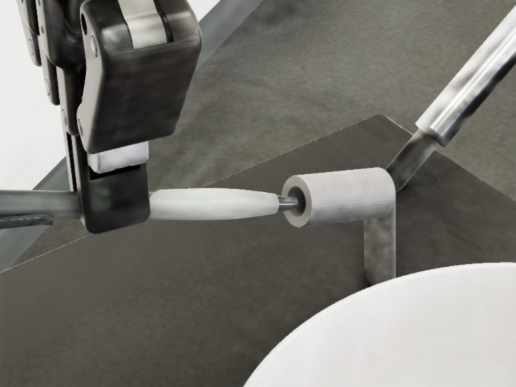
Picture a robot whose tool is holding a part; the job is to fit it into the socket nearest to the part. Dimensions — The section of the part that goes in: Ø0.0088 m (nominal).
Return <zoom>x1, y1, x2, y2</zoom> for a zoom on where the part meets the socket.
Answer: <zoom>220, 150, 330, 260</zoom>
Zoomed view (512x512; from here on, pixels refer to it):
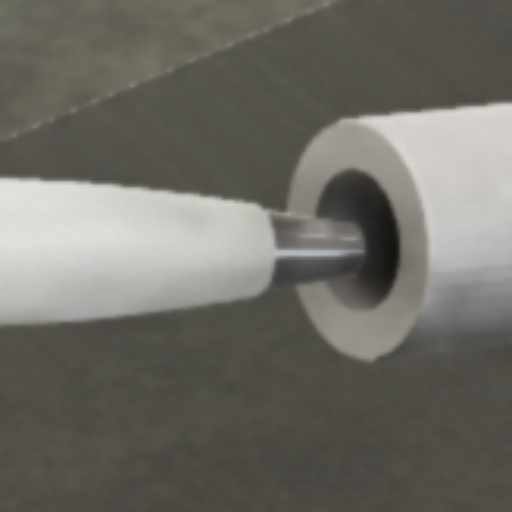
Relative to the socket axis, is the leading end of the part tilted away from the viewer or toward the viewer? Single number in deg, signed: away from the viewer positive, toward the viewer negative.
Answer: -9
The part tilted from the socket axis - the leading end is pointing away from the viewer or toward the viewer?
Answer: toward
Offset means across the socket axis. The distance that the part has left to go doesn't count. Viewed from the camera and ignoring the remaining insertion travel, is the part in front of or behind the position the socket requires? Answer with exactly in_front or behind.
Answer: in_front
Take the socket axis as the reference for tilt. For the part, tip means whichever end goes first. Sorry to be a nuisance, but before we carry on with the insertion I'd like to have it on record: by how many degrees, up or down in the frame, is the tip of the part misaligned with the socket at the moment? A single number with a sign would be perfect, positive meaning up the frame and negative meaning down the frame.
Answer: -5°
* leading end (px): (354, 249)
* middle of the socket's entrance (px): (356, 240)
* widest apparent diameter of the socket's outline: 143 px
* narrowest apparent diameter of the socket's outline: 84 px
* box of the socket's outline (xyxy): [314, 168, 399, 311]
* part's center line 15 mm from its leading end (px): (175, 251)
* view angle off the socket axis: 54 degrees
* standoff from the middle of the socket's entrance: 0.0013 m
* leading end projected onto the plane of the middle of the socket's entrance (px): (368, 248)
